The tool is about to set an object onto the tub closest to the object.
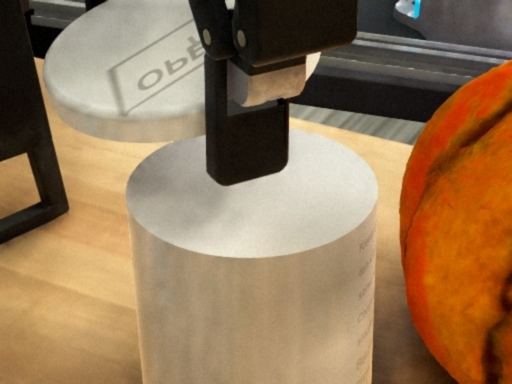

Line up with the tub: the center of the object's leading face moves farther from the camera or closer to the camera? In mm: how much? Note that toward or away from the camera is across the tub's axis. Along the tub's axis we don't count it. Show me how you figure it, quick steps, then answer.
Lower end at (184, 64), tub at (251, 185)
Gap along the axis ≈ 32.8 mm
Pushed straight on, it lands at (189, 163)
Its miss has a component of 24.8 px farther from the camera
Scale that way ≈ 1.74 px/mm
Offset = 24.8 / 1.74 = 14.3 mm
Answer: closer, 14.3 mm
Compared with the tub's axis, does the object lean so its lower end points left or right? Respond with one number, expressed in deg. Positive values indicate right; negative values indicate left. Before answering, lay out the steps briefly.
Lower end at (184, 64)
10 mm back along its center line: (177, 34)
If it were straight, that would be at (182, 32)
The difference has a component of 5.2 px left
At about 3.55 px/mm, that's 5.2 / 3.55 = 1.5 mm
Its top leans asin(1.5 / 10) = 9° that way, so its lower end points right
Answer: 9
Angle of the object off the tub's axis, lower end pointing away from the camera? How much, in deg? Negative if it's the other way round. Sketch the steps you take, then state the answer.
If it were straight, the object would be seen about 64° from end-on
It's seen about 61° from end-on
Its top leans 64 - 61 = 3° closer to the camera, so its lower end points farther from the camera
Answer: 3
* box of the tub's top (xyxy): [125, 124, 378, 258]
